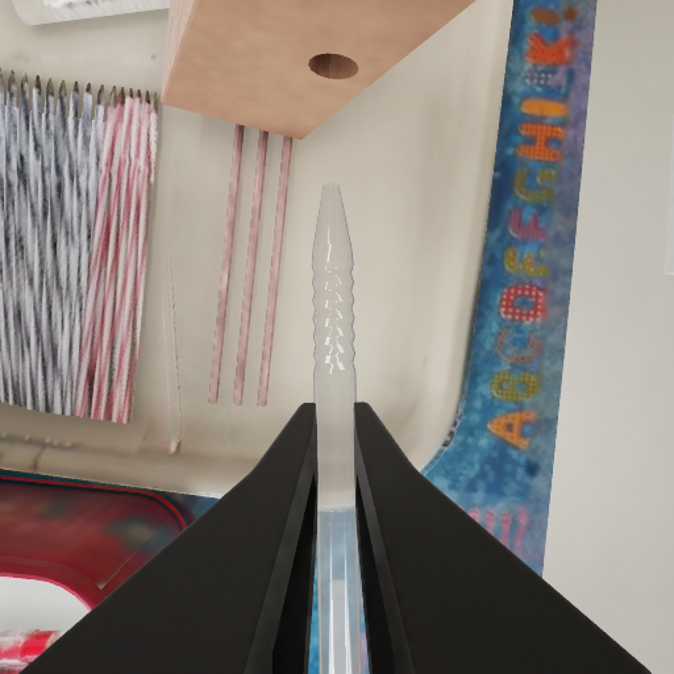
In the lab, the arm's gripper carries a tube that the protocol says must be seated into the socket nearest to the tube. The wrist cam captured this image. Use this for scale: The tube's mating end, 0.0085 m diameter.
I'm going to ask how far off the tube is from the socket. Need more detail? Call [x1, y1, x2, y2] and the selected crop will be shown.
[150, 0, 520, 370]
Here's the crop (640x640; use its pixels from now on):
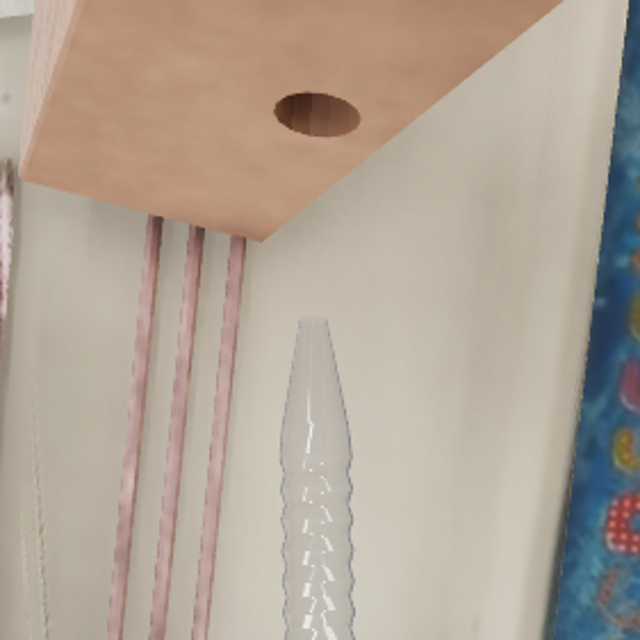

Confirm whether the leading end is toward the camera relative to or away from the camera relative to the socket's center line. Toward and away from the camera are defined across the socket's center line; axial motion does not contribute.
Toward

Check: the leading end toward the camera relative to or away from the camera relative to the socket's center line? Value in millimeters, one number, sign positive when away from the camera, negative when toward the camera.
-4.1

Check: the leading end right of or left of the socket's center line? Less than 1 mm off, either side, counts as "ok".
Right
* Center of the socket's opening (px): (317, 115)
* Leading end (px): (313, 320)
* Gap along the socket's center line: 28.4 mm
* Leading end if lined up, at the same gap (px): (296, 326)
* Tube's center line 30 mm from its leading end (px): (317, 550)

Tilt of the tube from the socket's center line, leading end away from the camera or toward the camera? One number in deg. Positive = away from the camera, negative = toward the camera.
1.1

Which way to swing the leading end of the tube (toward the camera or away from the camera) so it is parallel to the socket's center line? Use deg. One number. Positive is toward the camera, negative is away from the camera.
1.1

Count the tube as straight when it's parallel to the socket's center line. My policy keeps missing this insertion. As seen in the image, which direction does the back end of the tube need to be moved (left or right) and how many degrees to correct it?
Left, 6.7 degrees
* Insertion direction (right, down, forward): [0.10, -1.00, -0.01]
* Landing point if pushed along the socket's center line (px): (334, 102)
